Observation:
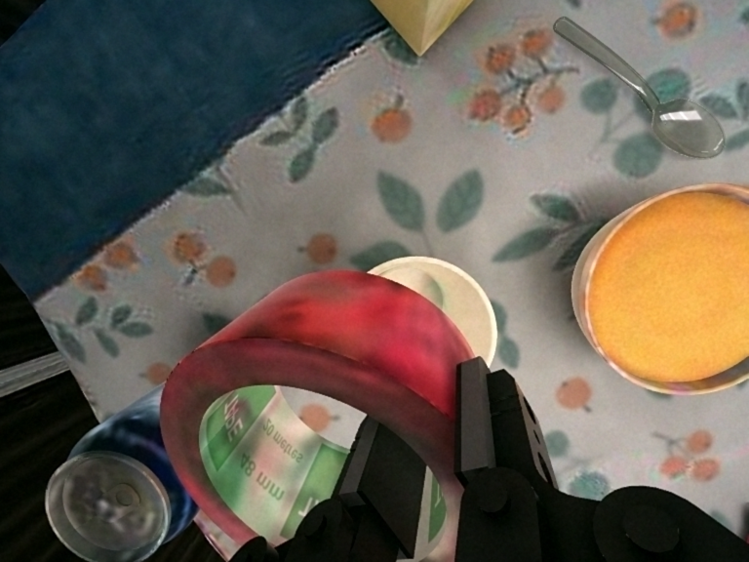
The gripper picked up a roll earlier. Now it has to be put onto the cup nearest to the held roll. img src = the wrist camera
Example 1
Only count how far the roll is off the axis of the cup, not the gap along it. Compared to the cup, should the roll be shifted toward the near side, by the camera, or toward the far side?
Toward the near side, 16.0 mm.
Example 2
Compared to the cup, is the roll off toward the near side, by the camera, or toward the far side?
Toward the far side, 16.0 mm.
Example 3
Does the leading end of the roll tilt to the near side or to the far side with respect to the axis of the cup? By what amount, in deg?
near side, 14°
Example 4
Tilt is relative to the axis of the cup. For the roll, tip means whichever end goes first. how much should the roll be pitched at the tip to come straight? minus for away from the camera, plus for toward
-14°
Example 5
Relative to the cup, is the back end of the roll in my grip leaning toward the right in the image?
No
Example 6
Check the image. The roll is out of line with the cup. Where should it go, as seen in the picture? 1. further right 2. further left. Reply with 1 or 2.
1
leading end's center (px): (355, 386)
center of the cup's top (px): (415, 337)
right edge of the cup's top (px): (498, 340)
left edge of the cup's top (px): (334, 335)
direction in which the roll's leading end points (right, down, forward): [0.25, -0.36, 0.90]
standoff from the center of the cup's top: 19.5 mm
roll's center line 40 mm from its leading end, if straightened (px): (341, 448)
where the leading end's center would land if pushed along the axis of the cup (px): (360, 367)
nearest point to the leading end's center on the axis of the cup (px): (419, 352)
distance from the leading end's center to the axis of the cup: 30.9 mm
